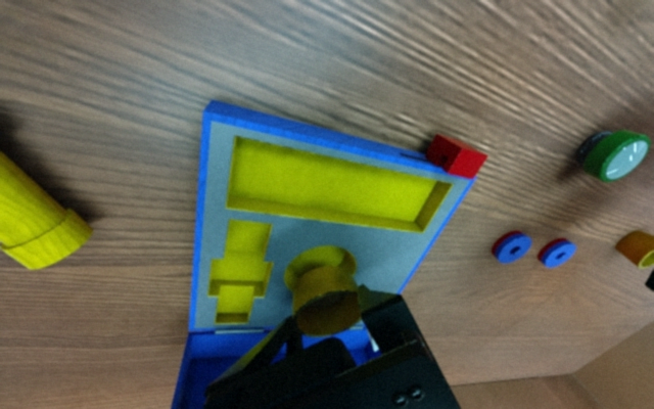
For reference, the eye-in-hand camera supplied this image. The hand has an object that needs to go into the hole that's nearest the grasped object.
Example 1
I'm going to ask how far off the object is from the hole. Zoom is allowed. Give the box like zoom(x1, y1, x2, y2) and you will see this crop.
zoom(240, 210, 380, 350)
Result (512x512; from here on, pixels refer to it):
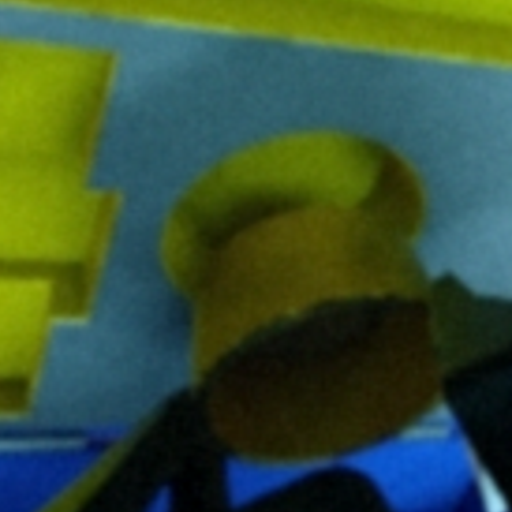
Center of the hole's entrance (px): x=298, y=234
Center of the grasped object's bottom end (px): x=305, y=282
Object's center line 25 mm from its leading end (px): x=332, y=383
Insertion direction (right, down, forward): [-0.21, -0.55, 0.81]
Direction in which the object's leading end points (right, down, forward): [-0.22, -0.56, 0.80]
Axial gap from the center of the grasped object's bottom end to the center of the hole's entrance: 3.1 mm
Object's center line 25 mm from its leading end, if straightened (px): x=330, y=382
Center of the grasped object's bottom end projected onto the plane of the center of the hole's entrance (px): x=303, y=271
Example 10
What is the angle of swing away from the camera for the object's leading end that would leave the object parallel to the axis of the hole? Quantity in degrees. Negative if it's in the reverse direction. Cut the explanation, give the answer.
+1.3
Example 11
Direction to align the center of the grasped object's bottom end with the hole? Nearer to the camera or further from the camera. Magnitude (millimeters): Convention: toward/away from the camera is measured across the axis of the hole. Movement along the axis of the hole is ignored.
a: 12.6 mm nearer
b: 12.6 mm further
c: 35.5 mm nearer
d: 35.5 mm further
a
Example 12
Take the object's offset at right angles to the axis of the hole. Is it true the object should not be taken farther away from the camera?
Yes
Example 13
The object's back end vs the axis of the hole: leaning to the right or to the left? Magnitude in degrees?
Right, 0.5 degrees
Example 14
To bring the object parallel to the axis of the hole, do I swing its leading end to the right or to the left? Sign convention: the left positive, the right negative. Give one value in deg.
-0.5
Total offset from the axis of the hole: 12.6 mm
